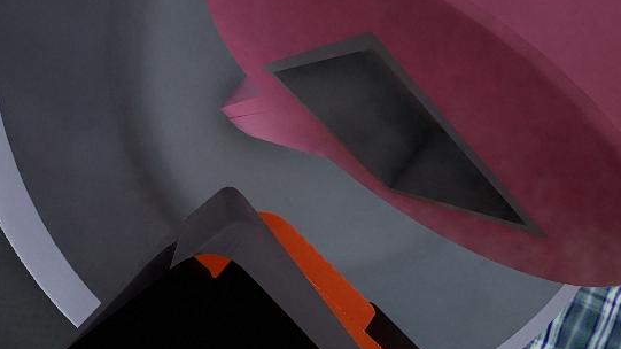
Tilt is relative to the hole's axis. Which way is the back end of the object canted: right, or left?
It's canted right.
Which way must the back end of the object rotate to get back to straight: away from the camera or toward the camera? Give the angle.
Away from the camera, 13.9°
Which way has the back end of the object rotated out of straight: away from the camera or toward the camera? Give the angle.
Toward the camera, 13.9°
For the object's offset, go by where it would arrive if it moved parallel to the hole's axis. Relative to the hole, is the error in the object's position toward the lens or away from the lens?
Away from the lens
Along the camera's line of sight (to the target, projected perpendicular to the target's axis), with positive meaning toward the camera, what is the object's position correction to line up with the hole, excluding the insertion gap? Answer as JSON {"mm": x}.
{"mm": 15}
